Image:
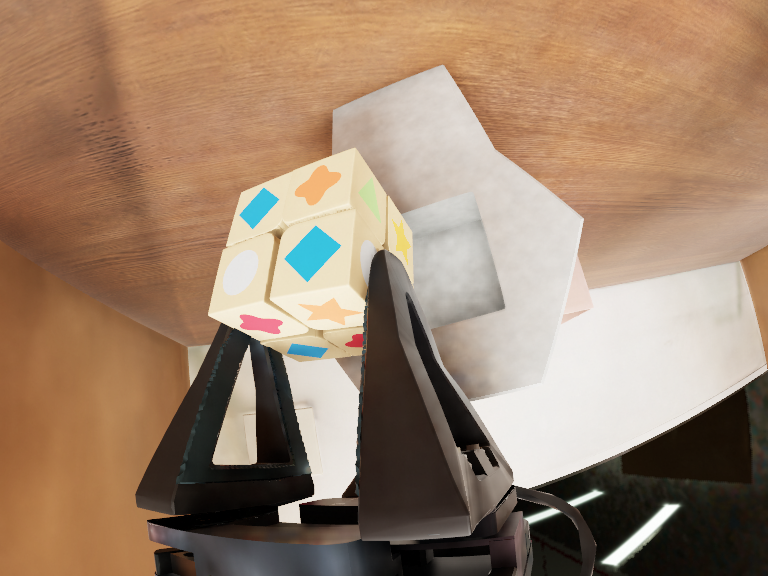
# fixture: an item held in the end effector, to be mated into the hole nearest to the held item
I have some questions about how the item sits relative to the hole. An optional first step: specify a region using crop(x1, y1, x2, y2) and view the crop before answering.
crop(190, 70, 550, 430)
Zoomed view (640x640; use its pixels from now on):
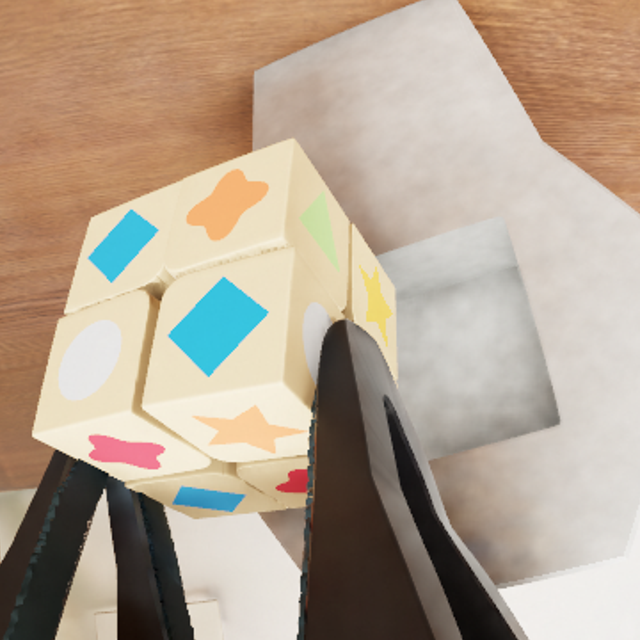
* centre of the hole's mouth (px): [424, 345]
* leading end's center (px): [294, 403]
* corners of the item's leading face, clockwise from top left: [213, 333], [395, 287], [402, 495], [193, 520]
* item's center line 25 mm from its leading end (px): [234, 350]
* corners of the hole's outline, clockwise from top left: [307, 280], [502, 213], [562, 425], [340, 482]
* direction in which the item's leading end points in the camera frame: [0.41, 0.43, 0.81]
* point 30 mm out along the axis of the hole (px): [379, 302]
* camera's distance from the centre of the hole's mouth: 15.8 cm
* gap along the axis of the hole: 13.3 mm
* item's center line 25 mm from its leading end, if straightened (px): [234, 377]
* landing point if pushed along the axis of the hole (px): [320, 414]
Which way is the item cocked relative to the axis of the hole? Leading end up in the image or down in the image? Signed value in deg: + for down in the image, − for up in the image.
13
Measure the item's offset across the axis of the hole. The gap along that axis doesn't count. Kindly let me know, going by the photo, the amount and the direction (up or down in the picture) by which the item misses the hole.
Down, 14.1 mm
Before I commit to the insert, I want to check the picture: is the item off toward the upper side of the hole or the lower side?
It's off toward the lower side in the picture.
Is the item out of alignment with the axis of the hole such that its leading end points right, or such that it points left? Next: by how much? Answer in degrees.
1 degree right
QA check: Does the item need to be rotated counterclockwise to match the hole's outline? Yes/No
Yes
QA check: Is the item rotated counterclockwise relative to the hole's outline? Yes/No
No
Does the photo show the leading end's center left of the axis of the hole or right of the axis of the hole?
left
